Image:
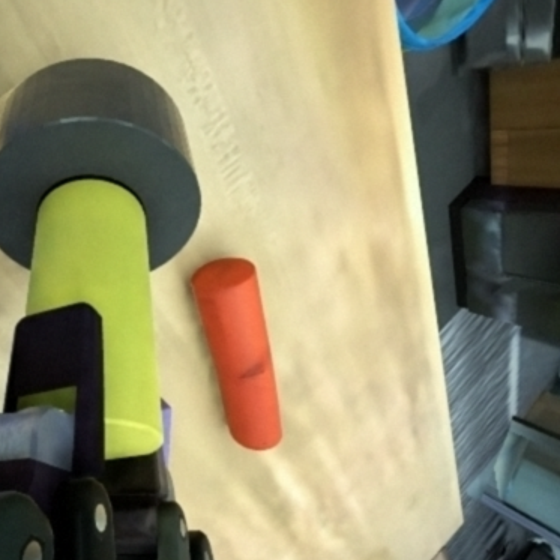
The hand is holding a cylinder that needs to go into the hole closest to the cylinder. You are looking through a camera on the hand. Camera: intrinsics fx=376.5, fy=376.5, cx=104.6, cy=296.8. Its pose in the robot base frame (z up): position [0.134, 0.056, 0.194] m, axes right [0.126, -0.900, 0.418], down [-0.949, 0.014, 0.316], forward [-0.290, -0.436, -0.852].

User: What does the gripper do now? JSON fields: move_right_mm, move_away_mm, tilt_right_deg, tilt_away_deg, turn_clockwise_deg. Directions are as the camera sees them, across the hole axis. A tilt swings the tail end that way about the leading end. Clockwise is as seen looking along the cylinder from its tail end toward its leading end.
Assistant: {"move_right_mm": -0.2, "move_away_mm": 0.0, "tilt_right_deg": 0, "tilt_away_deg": -1, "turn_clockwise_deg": 0}
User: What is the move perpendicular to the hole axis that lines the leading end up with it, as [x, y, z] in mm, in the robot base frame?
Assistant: [0.0, 0.2, -0.1]
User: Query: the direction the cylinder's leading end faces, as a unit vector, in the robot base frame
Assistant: [0.63, -0.24, -0.74]
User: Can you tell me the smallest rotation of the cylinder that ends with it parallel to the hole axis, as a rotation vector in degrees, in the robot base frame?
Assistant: [0, 1, 0]
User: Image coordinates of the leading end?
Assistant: (91, 222)
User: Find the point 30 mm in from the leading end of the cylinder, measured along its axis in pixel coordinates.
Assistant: (91, 292)
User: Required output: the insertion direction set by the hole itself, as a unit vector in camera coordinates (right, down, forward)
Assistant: [-0.02, -0.82, 0.57]
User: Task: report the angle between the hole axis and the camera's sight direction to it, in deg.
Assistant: 44°
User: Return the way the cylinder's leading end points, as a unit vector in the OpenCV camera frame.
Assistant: [-0.01, -0.83, 0.55]
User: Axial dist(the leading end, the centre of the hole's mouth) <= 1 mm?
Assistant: Yes
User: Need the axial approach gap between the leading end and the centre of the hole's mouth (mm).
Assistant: 0 mm
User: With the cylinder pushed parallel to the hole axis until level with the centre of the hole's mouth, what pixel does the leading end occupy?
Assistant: (91, 221)
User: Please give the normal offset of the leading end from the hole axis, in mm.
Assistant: 0 mm
